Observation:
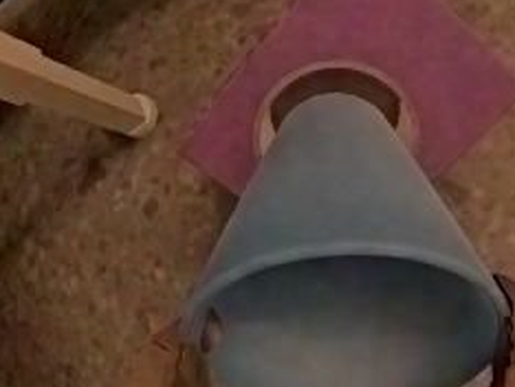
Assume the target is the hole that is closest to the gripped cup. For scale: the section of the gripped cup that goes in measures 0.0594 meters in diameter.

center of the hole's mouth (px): (336, 142)
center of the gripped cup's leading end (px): (334, 138)
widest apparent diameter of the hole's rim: 153 px
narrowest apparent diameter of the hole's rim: 140 px
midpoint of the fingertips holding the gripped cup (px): (343, 299)
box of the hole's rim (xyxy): [260, 68, 412, 208]
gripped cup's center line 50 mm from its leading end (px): (338, 234)
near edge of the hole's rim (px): (333, 67)
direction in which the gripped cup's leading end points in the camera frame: [-0.05, -0.67, 0.74]
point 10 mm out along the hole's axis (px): (337, 152)
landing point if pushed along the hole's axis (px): (334, 131)

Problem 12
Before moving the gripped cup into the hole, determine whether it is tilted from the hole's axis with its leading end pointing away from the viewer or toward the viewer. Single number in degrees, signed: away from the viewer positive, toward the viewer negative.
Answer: -13

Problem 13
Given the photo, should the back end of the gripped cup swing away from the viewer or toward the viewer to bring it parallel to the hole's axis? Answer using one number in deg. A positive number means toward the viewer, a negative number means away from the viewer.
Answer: 13

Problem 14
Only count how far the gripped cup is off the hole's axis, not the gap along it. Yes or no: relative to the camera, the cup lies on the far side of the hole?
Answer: No

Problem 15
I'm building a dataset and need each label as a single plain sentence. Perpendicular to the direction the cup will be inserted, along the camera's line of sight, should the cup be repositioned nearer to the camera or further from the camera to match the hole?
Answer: It should be repositioned further from the camera.

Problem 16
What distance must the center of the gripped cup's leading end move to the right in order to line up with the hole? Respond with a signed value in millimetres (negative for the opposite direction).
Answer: 0.8
